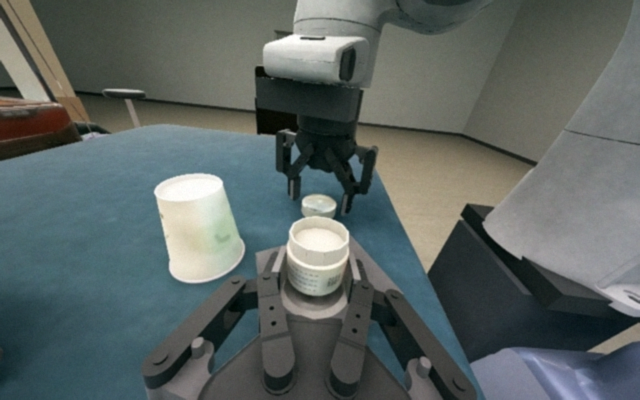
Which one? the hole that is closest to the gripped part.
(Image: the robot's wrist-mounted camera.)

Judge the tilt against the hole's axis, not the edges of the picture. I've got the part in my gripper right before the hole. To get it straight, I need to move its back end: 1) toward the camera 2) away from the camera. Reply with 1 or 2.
1
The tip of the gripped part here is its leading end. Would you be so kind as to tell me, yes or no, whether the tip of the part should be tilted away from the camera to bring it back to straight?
Yes
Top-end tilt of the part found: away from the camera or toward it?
The top end is tilted 6° away from the camera.
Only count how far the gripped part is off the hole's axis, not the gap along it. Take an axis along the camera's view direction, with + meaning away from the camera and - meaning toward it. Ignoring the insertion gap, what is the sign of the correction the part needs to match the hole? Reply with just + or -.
-
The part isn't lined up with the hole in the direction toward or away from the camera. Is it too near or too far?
Too far
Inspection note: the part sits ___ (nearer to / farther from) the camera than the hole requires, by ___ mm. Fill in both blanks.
Farther from, 5.6 mm
